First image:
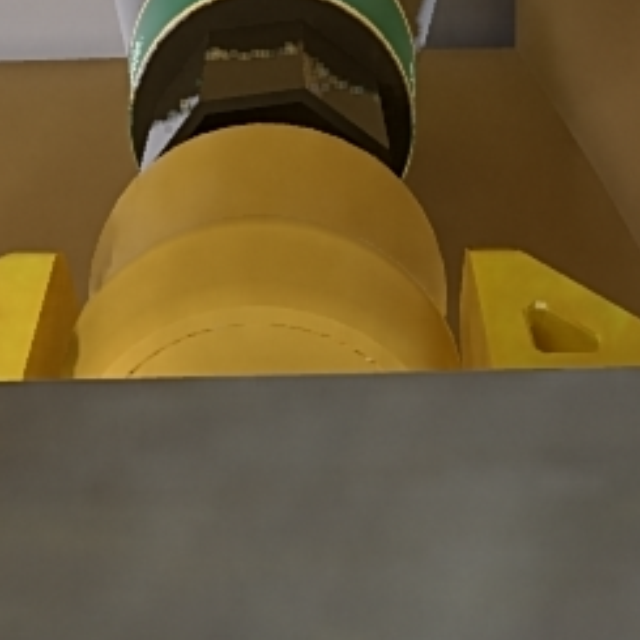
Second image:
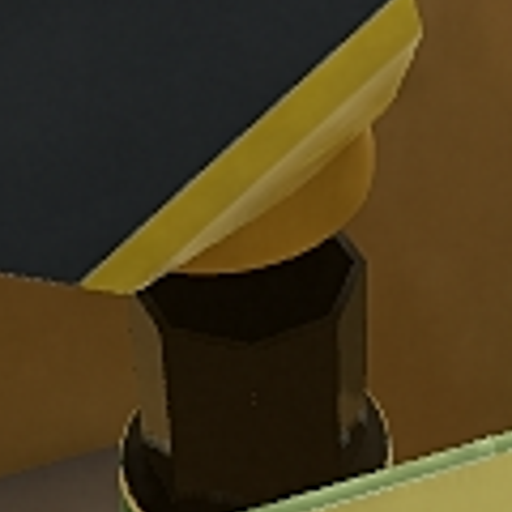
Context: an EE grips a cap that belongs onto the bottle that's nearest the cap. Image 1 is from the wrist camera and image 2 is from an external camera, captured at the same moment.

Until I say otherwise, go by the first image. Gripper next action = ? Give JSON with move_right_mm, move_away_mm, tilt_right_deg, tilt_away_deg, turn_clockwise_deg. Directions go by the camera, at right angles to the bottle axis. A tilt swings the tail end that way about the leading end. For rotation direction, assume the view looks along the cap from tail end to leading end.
{"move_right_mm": 0.0, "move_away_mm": -2.1, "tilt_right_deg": 1, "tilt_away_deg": -3, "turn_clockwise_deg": 0}
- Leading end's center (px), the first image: (270, 287)
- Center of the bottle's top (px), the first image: (271, 215)
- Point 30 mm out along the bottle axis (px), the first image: (268, 331)
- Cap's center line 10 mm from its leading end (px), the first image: (267, 335)
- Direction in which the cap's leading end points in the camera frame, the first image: [-0.05, -0.47, 0.88]
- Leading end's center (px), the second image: (224, 173)
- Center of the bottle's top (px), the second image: (247, 268)
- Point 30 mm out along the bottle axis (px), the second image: (236, 60)
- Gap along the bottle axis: 15 mm
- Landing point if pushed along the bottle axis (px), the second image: (230, 271)
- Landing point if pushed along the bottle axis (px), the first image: (271, 233)
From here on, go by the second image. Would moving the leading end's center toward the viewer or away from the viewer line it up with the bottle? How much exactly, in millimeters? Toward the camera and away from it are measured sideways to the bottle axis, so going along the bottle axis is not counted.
0 mm
